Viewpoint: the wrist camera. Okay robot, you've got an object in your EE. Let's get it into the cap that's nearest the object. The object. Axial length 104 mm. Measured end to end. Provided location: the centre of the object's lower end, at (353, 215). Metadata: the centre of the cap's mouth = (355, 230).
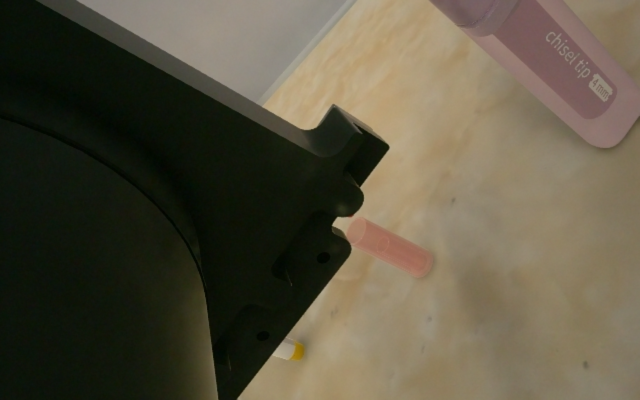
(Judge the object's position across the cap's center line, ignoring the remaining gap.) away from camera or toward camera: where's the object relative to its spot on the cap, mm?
toward camera, 1.6 mm
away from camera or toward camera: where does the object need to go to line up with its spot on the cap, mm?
away from camera, 1.6 mm
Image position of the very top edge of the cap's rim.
(361, 219)
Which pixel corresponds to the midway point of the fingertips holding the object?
(188, 127)
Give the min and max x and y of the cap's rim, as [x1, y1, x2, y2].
[346, 218, 364, 243]
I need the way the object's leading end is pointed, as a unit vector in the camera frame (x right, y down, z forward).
[0.78, 0.39, 0.49]
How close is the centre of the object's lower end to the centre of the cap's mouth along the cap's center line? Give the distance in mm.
5.5 mm
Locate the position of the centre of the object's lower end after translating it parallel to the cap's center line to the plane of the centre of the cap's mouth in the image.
(363, 220)
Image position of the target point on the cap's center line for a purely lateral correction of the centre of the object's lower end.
(345, 226)
